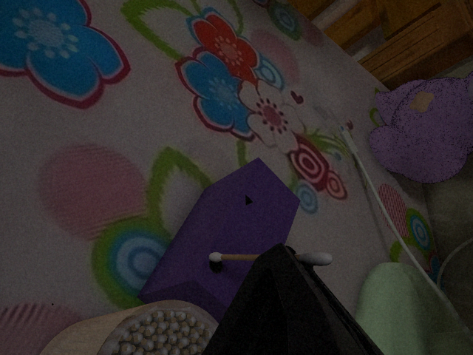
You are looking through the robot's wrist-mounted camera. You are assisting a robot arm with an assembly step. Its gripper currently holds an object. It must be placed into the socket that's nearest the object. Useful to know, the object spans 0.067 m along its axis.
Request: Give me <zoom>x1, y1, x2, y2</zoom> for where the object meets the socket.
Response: <zoom>160, 190, 260, 290</zoom>
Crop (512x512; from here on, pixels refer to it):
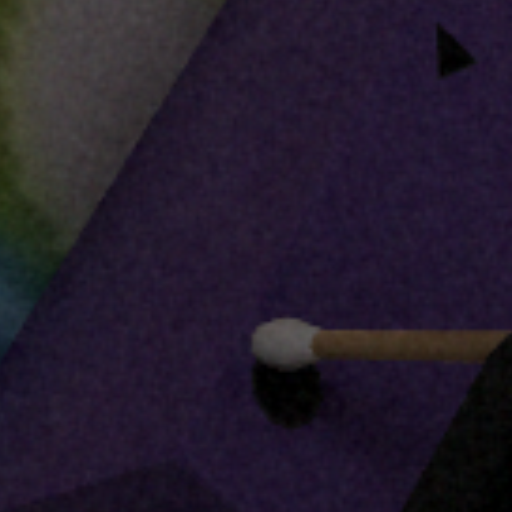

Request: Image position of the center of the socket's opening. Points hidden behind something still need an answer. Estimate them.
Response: [287, 385]

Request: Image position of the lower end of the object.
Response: [260, 343]

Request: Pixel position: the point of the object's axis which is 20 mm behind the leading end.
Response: [395, 346]

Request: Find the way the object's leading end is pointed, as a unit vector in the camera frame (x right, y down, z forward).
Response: [-0.56, 0.16, 0.81]

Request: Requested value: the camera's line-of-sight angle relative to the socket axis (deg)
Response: 38

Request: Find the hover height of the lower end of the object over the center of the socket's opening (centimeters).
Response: 0.49

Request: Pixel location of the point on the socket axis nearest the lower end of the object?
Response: [321, 373]

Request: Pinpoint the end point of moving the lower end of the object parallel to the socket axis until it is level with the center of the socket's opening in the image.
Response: [226, 355]

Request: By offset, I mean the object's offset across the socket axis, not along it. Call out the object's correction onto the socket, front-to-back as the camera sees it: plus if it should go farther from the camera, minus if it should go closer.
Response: +5.2 mm

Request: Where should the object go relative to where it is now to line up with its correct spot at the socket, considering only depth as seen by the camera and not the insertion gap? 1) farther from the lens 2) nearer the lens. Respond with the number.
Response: 1

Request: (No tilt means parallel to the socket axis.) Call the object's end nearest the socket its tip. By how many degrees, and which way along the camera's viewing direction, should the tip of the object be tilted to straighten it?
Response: 9° toward the camera

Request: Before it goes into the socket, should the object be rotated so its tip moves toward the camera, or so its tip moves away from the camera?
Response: It should be rotated so its tip moves toward the camera.

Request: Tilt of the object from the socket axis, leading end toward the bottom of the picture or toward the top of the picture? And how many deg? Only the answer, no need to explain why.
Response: 10° up

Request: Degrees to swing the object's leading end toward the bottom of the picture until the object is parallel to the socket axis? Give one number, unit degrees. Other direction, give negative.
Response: 10

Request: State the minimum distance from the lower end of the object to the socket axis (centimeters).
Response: 0.66
